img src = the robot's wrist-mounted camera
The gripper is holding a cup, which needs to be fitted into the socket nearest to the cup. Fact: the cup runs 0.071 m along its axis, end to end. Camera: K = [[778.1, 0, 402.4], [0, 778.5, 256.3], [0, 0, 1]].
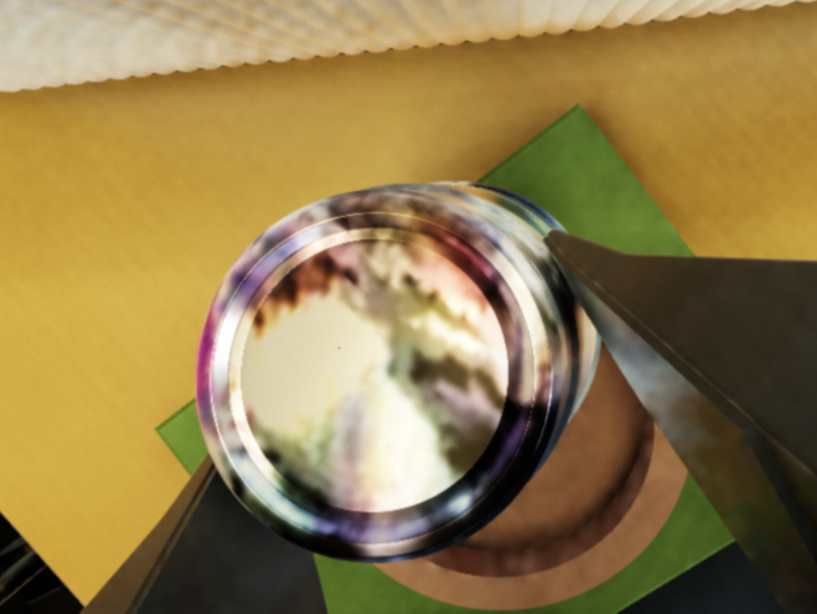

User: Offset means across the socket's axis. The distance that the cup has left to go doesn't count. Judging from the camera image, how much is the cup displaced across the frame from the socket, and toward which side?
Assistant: 15 mm toward the left
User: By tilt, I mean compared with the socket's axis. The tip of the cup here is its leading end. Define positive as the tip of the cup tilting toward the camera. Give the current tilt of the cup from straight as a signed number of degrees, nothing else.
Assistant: -7
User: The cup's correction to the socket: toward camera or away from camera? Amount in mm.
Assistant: Away from camera, 23 mm.
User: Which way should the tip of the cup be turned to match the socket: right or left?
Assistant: Left
